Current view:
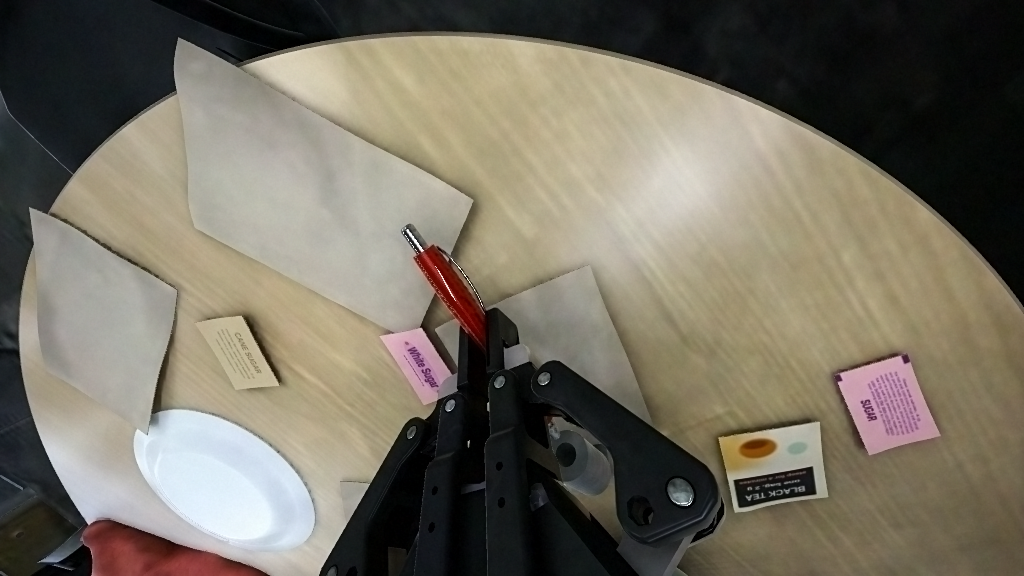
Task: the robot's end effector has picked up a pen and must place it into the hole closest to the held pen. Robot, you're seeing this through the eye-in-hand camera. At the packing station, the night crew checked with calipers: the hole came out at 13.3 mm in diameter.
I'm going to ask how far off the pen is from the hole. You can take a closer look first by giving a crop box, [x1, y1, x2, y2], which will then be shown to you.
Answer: [510, 390, 610, 490]
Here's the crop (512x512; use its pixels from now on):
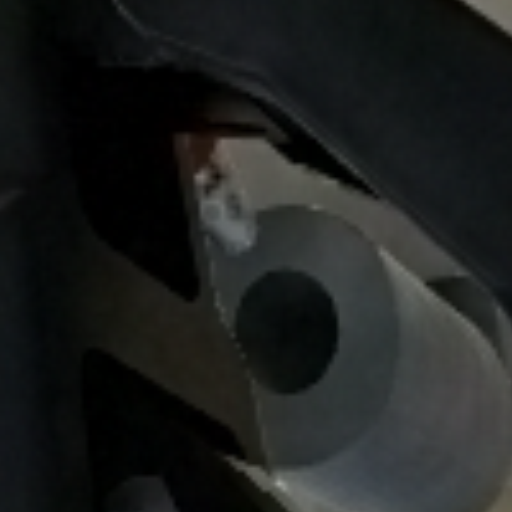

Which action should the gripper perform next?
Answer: Swing the pen's tail end 20° toward the bottom of the picture, pivoting on its leading end. Shift the pen 3.1 mm to the left and 4.5 mm toward the bottom of the picture. Then push it straight in.
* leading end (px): (242,238)
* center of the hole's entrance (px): (284,330)
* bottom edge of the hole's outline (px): (292,394)
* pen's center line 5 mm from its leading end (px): (220,208)
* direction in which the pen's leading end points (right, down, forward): [0.51, 0.80, 0.31]
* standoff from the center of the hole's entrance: 16.8 mm
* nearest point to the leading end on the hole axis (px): (221,287)
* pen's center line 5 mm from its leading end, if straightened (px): (222,224)
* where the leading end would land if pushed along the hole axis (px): (303,283)
